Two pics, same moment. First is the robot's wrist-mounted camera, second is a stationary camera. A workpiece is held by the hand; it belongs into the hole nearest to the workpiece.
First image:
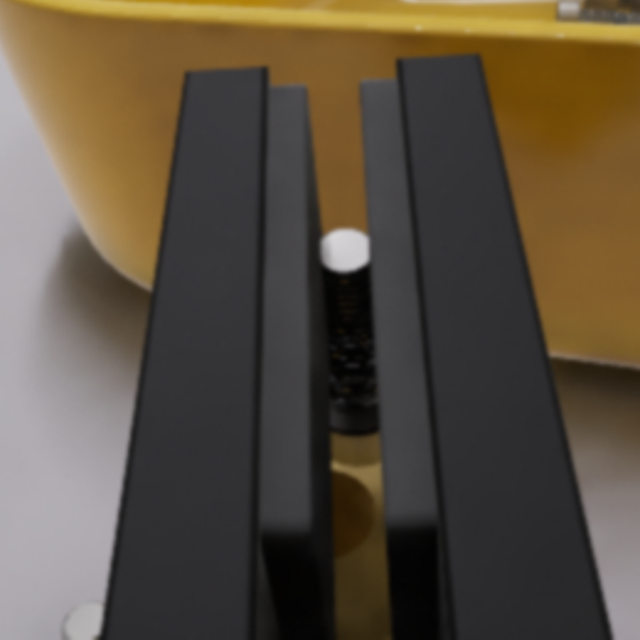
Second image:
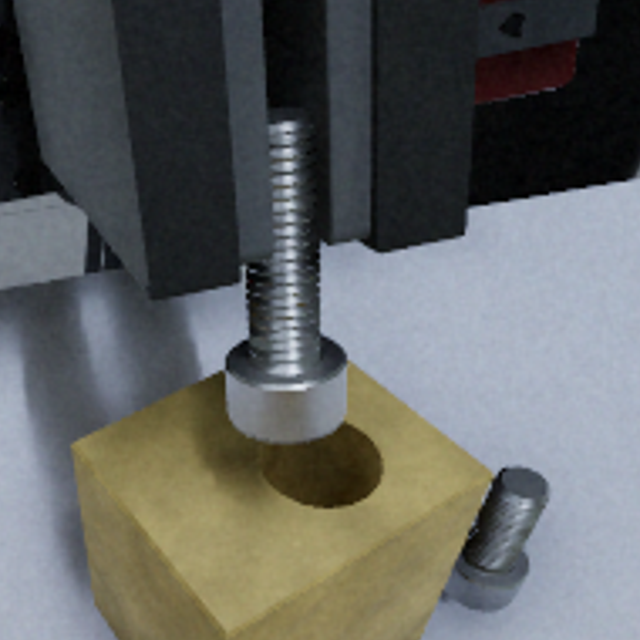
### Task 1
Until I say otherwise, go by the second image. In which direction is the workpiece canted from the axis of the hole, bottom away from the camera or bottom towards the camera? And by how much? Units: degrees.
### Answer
Towards, 12.1 deg
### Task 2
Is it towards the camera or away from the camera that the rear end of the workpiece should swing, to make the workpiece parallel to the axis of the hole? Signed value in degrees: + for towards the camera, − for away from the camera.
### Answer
12.1
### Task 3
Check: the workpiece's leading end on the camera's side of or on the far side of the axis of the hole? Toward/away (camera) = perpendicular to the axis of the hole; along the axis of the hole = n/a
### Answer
Camera's side
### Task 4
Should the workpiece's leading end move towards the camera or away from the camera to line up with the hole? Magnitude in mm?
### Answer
Away, 4 mm
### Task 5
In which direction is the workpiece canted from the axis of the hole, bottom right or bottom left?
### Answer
Right
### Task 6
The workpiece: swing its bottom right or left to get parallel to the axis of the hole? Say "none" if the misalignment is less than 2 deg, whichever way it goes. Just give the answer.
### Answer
Left
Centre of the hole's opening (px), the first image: (317, 514)
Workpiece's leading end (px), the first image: (358, 423)
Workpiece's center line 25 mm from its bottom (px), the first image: (345, 257)
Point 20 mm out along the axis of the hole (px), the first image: (297, 356)
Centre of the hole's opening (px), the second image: (319, 459)
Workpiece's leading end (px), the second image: (286, 414)
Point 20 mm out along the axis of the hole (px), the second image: (350, 302)
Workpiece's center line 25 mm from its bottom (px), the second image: (278, 129)
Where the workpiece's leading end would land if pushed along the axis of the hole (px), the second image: (276, 483)
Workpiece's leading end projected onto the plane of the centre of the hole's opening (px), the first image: (366, 497)
